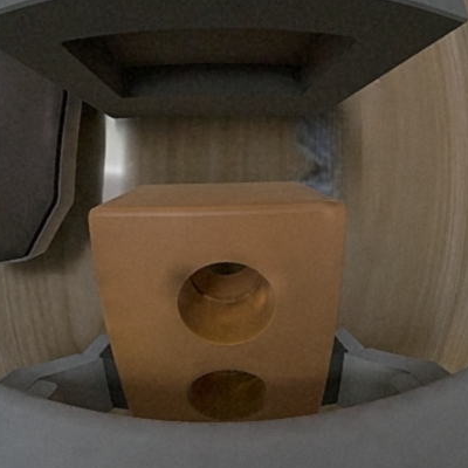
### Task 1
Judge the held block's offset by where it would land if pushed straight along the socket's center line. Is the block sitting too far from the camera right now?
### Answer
Yes

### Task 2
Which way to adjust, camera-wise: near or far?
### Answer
Near.

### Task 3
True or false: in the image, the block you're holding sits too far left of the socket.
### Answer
False

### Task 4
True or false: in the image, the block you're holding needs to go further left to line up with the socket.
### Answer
True

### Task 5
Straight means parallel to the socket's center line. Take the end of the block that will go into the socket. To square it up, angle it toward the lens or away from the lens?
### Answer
Away from the lens

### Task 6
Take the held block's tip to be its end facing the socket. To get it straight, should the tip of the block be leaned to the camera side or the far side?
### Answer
Lean it 6° to the far side.
